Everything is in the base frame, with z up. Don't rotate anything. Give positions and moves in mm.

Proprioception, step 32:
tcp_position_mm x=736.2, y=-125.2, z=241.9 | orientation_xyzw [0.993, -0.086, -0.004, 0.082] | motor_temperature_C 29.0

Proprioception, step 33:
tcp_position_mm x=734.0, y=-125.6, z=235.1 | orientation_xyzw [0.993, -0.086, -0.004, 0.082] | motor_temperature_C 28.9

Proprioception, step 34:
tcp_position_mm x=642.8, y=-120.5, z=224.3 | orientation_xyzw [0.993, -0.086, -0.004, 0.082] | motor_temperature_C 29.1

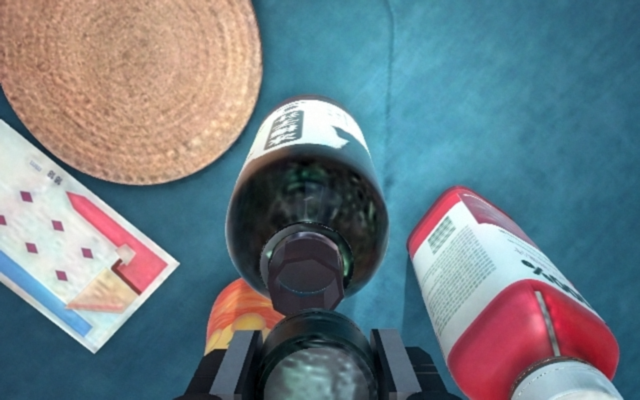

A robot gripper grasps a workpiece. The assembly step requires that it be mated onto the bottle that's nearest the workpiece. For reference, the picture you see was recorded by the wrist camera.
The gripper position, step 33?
x=734.0, y=-125.6, z=235.1

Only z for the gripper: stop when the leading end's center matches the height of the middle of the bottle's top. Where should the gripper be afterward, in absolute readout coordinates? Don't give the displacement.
x=642.8, y=-120.5, z=193.1
